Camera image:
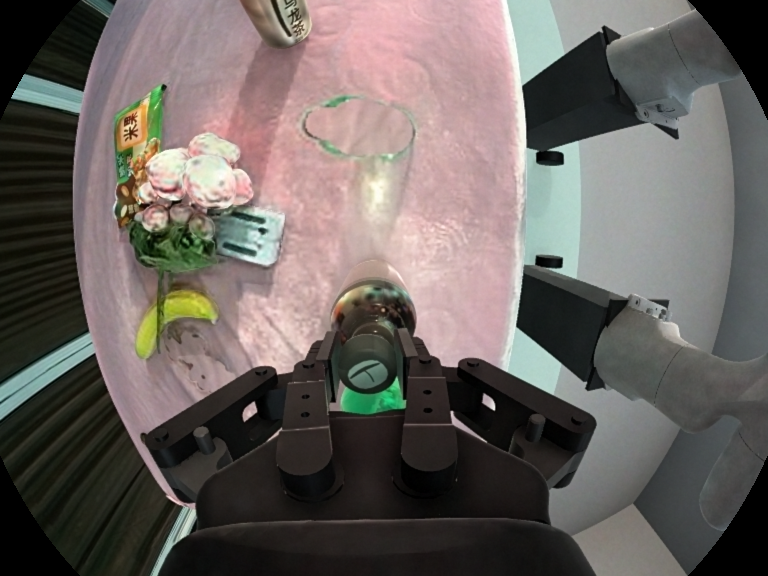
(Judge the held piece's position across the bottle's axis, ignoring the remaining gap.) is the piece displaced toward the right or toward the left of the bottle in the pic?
toward the left
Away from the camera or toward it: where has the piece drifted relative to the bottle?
Toward it
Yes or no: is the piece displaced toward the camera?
Yes
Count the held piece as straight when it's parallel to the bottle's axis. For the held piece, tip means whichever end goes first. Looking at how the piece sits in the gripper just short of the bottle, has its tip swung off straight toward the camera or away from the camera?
Its tip has swung 9° toward the camera.
